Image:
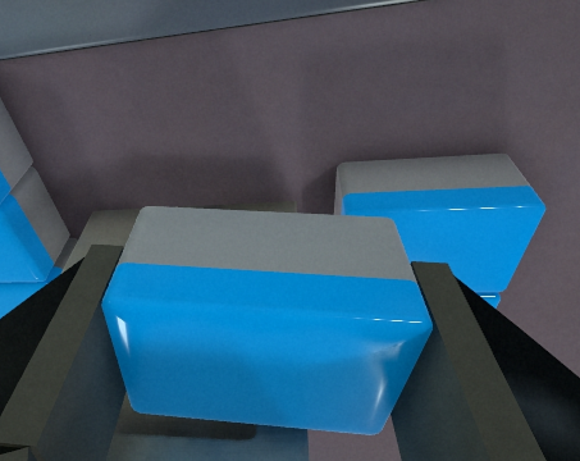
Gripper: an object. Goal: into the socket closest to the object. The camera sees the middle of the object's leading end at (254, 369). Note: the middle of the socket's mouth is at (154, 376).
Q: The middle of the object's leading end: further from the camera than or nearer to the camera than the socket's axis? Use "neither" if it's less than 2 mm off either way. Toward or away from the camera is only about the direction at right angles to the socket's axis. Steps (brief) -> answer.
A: Leading end at (254, 369), socket at (154, 376)
Gap along the axis ≈ 7.1 mm
Pushed straight in, it lands at (257, 384)
Its miss has a component of 44.9 px nearer to the camera
Scale that way ≈ 3.67 px/mm
Offset = 44.9 / 3.67 = 12.2 mm
Answer: Nearer

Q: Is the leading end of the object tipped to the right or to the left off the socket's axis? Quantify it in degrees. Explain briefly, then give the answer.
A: Leading end at (254, 369)
30 mm back along its center line: (261, 278)
If it were straight, that would be at (239, 285)
The difference has a component of 22.6 px to the right
At about 5.35 px/mm, that's 22.6 / 5.35 = 4.2 mm
Its back end leans asin(4.2 / 30) = 8° that way, so its leading end points to the left
Answer: 8° left
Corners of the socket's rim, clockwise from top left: (79, 328), (260, 330), (255, 441), (37, 428)
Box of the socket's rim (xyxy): [37, 328, 260, 441]
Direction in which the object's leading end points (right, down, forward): [0.02, 0.78, 0.63]
